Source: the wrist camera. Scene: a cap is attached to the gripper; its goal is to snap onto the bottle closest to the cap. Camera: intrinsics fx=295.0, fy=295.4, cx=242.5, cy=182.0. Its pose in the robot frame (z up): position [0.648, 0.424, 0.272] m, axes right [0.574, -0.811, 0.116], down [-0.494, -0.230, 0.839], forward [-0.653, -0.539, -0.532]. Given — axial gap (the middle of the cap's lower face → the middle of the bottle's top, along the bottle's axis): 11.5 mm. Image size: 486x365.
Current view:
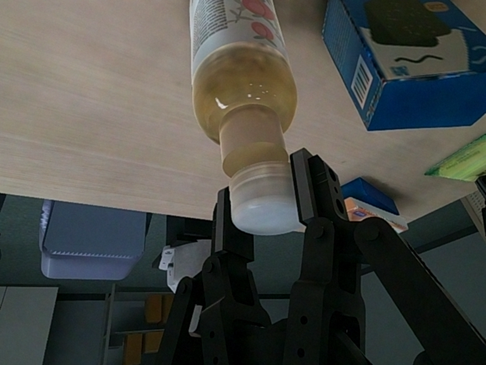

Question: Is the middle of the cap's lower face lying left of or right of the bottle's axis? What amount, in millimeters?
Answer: 4.8 mm right
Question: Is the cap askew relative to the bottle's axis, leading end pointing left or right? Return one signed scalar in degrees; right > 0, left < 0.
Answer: 4
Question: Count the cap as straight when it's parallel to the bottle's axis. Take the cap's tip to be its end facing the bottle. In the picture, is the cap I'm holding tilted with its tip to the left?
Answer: No
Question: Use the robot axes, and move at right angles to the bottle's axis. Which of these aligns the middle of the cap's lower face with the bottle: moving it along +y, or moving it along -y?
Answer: +y
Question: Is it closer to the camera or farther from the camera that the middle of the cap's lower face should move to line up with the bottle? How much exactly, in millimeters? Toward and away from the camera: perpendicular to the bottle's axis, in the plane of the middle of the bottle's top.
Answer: 3.6 mm closer
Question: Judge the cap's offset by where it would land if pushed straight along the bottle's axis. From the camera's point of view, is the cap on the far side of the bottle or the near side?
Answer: The far side
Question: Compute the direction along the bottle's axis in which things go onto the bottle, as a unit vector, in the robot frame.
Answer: [0.00, 0.00, -1.00]
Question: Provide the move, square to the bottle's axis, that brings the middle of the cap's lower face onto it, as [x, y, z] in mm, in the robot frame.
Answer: [-0.8, 5.9, 0.0]
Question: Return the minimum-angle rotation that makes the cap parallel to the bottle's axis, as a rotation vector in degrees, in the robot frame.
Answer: [3, 3, 0]
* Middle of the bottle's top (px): (255, 163)
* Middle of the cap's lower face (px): (268, 184)
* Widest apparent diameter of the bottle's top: 67 px
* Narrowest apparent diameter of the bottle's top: 39 px
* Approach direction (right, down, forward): [-0.12, -0.84, 0.53]
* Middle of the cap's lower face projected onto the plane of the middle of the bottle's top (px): (265, 165)
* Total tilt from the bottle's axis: 4°
